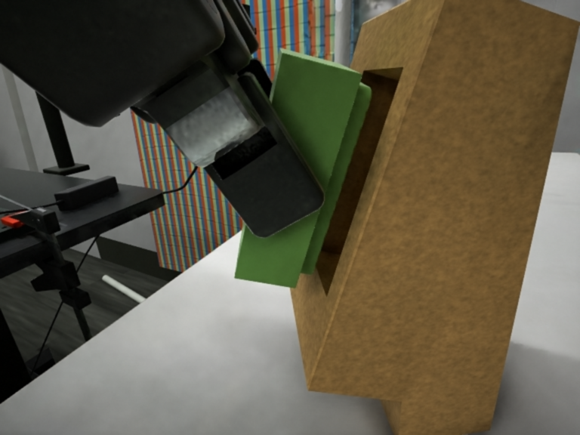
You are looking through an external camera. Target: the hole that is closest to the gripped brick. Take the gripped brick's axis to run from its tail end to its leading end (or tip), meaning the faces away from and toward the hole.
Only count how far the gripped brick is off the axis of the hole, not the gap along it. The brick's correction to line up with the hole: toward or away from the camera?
Toward
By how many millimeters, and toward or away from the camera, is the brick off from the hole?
2.2 mm away from the camera.
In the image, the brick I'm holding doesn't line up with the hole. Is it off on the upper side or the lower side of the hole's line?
lower
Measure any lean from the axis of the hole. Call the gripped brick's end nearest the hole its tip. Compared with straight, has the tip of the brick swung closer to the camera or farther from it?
closer
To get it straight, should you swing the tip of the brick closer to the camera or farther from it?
farther
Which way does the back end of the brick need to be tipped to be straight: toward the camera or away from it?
The back end needs to be tipped toward the camera.
